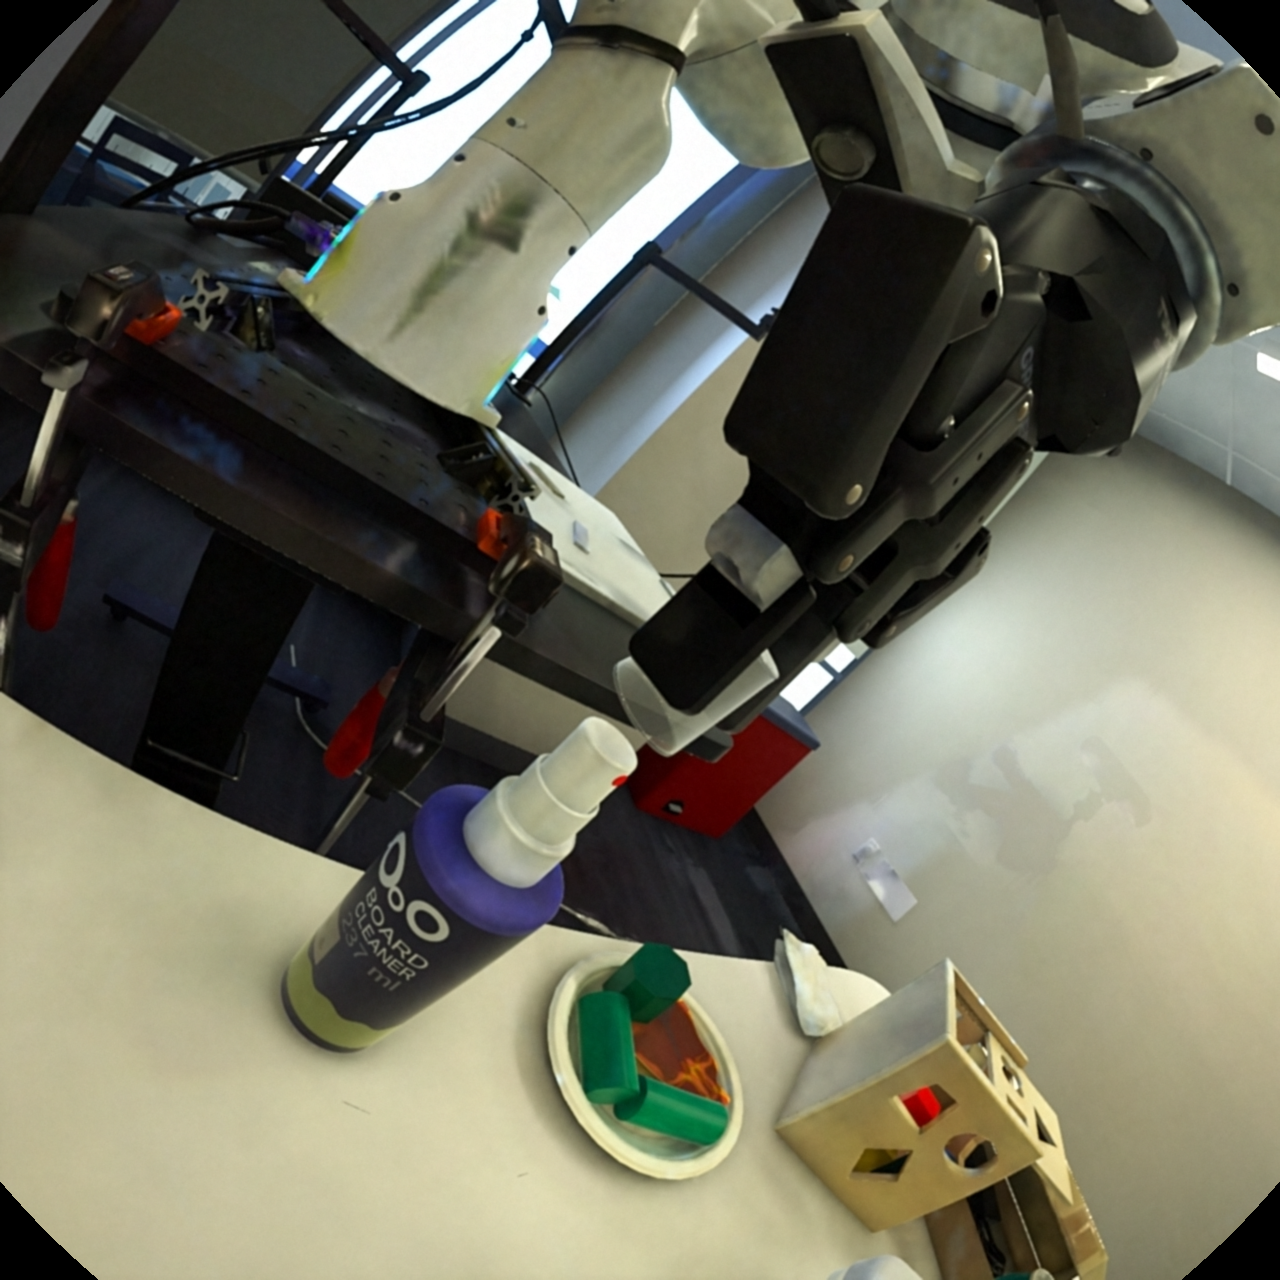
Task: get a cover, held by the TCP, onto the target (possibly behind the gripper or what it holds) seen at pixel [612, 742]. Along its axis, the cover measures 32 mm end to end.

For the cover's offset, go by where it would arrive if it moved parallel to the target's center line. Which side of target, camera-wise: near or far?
Near.
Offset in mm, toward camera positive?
2 mm
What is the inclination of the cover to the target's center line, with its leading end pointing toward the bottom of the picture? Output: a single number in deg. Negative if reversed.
-13
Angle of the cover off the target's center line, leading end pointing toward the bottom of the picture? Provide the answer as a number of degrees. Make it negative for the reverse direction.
-13
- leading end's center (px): (645, 708)
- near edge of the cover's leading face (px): (631, 722)
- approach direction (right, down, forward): [-0.67, 0.70, 0.26]
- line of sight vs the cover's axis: 71°
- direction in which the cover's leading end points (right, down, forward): [-0.82, 0.51, 0.27]
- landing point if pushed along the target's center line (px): (609, 743)
